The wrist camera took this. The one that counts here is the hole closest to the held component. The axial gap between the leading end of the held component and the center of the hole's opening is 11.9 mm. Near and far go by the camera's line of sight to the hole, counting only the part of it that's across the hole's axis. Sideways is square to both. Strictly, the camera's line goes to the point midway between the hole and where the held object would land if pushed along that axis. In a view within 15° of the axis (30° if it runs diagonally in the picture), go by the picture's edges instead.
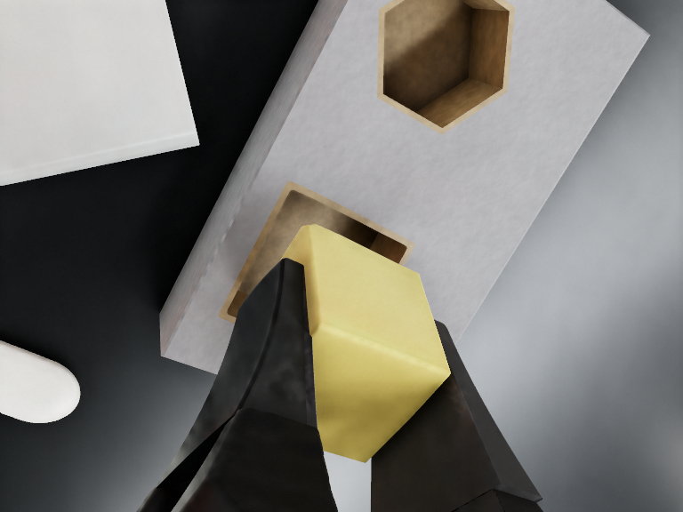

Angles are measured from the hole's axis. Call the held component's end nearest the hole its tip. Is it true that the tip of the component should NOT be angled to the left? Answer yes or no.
no
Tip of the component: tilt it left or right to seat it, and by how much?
Left by 13°
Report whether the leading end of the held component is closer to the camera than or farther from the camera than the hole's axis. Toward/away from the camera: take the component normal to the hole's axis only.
closer
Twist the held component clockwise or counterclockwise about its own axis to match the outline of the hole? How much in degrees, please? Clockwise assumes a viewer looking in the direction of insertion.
0°
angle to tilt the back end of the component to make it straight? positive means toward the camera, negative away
+10°
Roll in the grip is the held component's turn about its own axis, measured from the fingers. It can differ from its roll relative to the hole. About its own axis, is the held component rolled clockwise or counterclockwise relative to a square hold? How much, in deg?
counterclockwise, 1°
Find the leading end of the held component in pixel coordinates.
(329, 295)
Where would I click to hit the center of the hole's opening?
(318, 280)
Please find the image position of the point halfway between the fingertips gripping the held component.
(343, 314)
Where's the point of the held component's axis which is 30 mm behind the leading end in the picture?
(343, 381)
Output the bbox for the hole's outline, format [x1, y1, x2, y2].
[223, 188, 410, 360]
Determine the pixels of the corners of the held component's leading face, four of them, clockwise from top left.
(306, 218), (422, 271), (348, 359), (237, 318)
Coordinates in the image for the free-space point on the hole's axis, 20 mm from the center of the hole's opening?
(337, 312)
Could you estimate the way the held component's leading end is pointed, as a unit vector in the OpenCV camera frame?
[-0.12, -0.59, 0.80]
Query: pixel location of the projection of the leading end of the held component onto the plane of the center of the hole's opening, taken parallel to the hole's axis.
(318, 276)
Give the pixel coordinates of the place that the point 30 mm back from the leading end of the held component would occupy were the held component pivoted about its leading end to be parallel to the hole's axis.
(362, 352)
